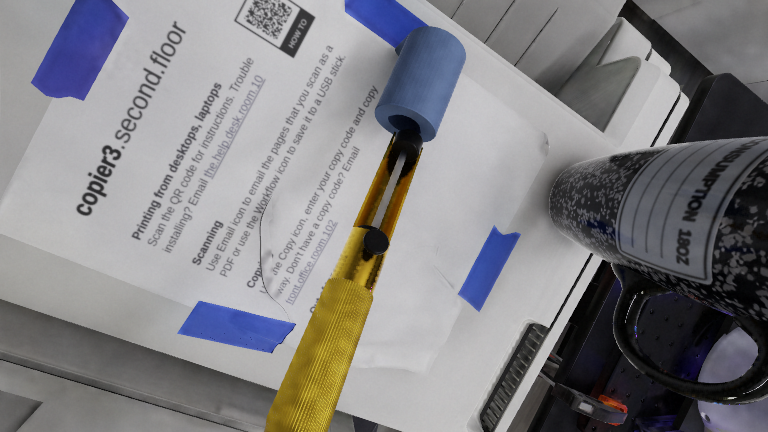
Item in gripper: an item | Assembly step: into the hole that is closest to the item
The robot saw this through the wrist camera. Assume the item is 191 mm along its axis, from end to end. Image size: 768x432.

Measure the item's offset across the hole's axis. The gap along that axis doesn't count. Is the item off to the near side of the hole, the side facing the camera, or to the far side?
far
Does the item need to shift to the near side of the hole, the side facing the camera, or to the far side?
near
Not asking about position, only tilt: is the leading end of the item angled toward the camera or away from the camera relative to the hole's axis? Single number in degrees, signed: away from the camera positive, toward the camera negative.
+22.8
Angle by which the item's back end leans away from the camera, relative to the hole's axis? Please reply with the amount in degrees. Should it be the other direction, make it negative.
-22.8
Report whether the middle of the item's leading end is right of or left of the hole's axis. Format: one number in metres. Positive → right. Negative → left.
+0.0053
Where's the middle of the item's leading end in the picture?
(409, 139)
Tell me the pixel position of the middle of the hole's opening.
(404, 124)
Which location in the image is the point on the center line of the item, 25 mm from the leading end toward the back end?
(396, 170)
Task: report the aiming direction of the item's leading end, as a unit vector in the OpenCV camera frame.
[0.29, -0.76, 0.58]
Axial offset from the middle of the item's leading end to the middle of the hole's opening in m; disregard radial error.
0.0049 m
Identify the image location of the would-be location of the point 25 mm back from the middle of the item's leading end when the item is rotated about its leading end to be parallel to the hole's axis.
(392, 179)
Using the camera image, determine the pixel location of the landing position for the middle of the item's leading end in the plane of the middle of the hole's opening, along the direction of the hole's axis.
(412, 132)
